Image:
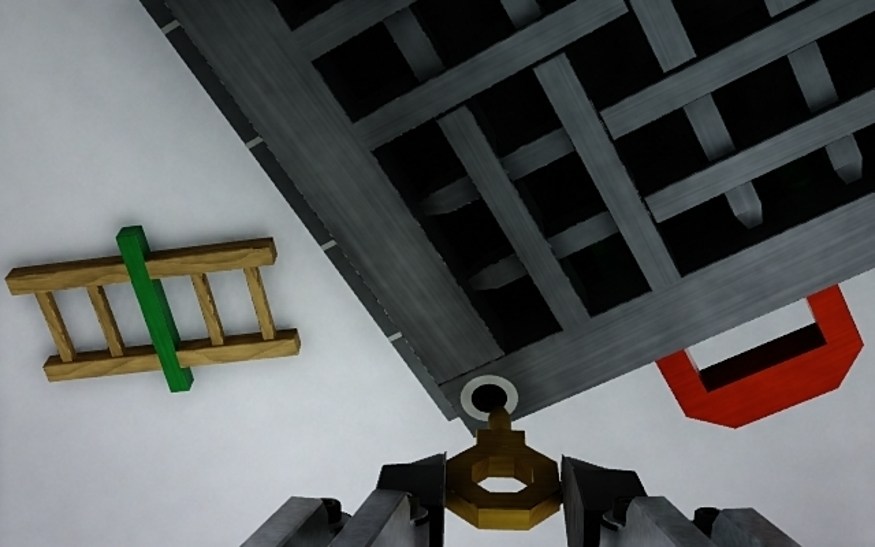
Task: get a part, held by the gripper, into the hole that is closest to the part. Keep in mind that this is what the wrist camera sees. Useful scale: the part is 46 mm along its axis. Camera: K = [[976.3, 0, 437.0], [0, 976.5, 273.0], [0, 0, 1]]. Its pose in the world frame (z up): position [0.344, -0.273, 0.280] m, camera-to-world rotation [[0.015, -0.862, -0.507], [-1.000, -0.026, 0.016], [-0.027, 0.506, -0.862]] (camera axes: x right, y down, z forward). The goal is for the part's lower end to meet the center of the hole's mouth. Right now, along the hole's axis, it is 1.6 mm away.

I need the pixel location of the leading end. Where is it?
[499, 411]
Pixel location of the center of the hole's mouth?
[489, 398]
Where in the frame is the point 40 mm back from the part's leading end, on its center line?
[503, 504]
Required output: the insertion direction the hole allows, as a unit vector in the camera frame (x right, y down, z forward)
[0.03, -0.51, 0.86]
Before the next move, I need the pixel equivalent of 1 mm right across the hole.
3.8
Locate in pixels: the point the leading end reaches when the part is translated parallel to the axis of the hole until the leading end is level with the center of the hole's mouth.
[498, 407]
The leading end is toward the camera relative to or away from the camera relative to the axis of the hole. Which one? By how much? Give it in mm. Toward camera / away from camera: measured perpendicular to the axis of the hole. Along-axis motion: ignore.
away, 3.1 mm
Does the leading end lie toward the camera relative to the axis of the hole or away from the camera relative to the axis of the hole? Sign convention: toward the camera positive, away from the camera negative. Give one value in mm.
-3.1
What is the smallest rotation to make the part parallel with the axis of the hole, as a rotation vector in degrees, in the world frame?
[1, -7, 0]
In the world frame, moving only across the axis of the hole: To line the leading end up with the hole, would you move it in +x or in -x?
+x
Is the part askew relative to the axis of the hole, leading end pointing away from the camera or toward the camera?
away
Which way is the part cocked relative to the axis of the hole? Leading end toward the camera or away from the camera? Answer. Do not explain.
away
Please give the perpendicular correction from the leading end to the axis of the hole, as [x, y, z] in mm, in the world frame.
[2.9, 2.7, 0.0]
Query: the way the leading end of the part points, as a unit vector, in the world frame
[-0.13, -0.01, -0.99]
